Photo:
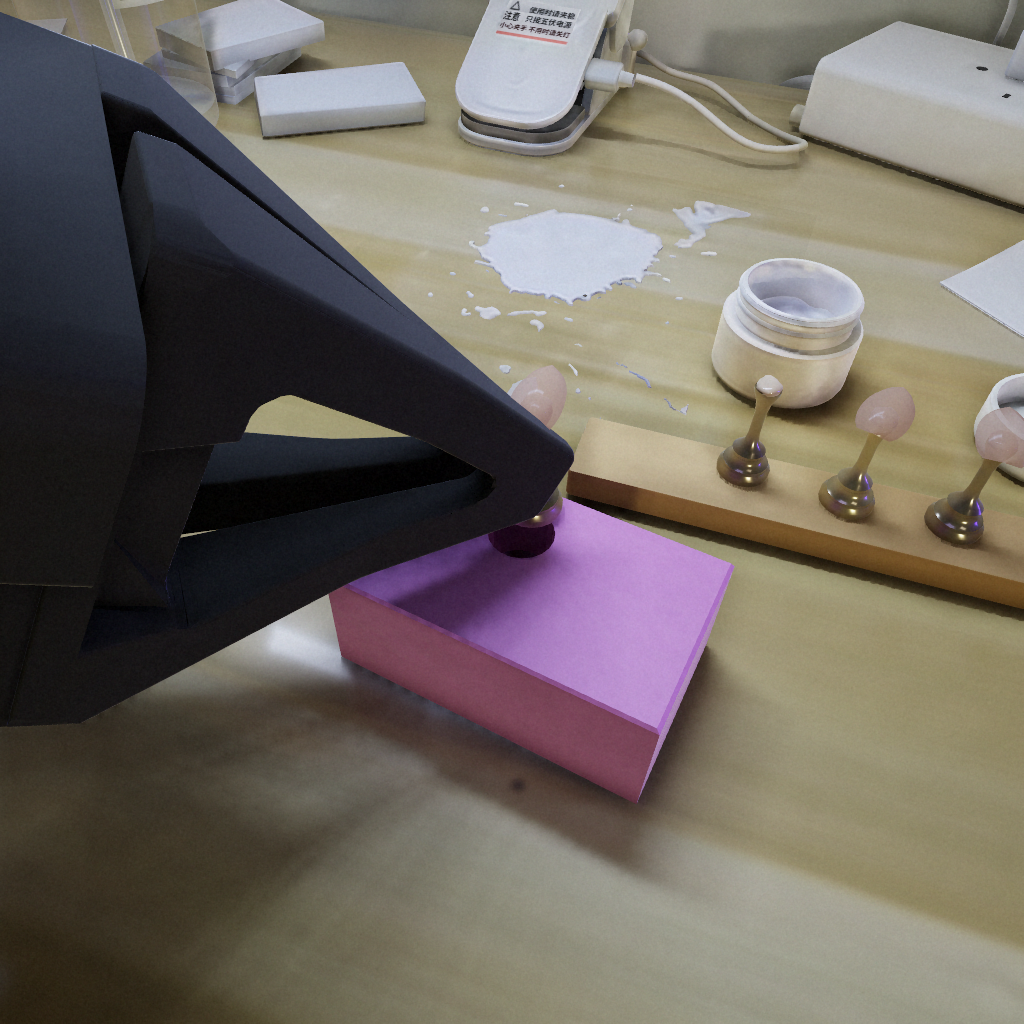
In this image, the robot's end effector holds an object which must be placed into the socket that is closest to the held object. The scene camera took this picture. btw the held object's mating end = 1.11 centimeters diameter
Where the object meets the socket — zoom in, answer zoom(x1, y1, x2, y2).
zoom(450, 350, 720, 620)
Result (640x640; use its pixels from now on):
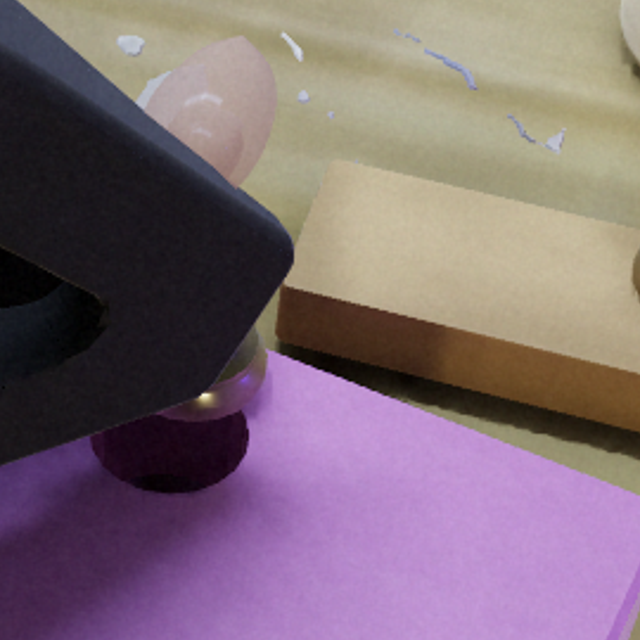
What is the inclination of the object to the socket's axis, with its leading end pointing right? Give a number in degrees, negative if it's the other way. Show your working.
Leading end at (192, 370)
20 mm back along its center line: (202, 169)
If it were straight, that would be at (207, 167)
The difference has a component of 4.9 px left
At about 14.62 px/mm, that's 4.9 / 14.62 = 0.3 mm
Its top leans asin(0.3 / 20) = 1° that way, so its leading end points right
Answer: 1
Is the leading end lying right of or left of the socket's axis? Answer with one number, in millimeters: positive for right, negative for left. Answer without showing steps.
1.4
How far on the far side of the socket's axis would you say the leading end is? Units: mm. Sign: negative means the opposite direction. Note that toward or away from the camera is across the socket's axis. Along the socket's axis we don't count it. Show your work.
Leading end at (192, 370), socket at (169, 432)
Gap along the axis ≈ 0.3 mm
Pushed straight in, it lands at (192, 372)
Its miss has a component of 61.1 px farther from the camera
Scale that way ≈ 9.76 px/mm
Offset = 61.1 / 9.76 = 6.3 mm
Answer: 6.3
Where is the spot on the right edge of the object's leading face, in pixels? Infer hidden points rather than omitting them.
(266, 374)
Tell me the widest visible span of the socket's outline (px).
160
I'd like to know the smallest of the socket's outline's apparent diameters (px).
119
